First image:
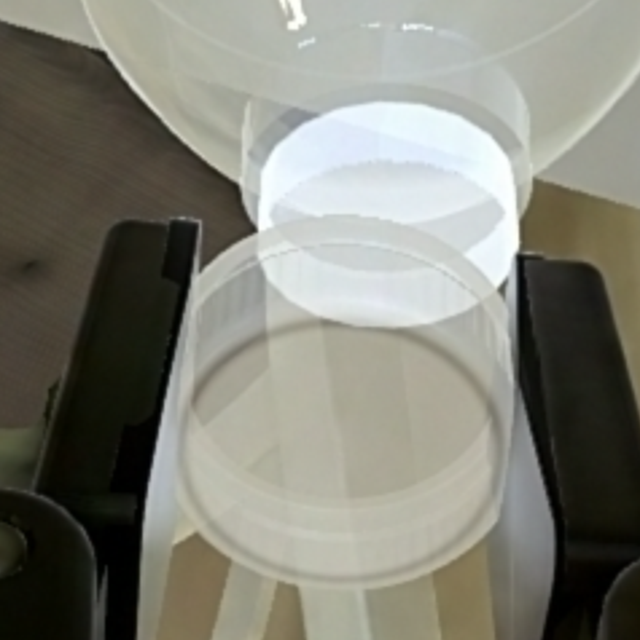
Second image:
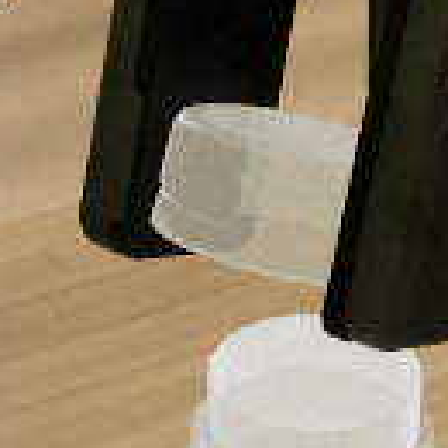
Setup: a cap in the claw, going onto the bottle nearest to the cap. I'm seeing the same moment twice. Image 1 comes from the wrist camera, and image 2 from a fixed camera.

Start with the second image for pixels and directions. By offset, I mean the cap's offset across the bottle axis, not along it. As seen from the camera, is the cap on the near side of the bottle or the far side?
far

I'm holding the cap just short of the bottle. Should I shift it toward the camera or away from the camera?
I should shift it toward the camera.

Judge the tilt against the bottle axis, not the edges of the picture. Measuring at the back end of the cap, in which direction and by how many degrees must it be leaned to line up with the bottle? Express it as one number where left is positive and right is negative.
+11°

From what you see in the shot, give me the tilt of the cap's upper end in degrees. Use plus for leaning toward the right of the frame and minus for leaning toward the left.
11°

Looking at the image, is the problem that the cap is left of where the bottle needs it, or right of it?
It's left of it.

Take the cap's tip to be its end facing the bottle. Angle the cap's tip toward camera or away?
away

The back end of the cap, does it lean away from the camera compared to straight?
Yes
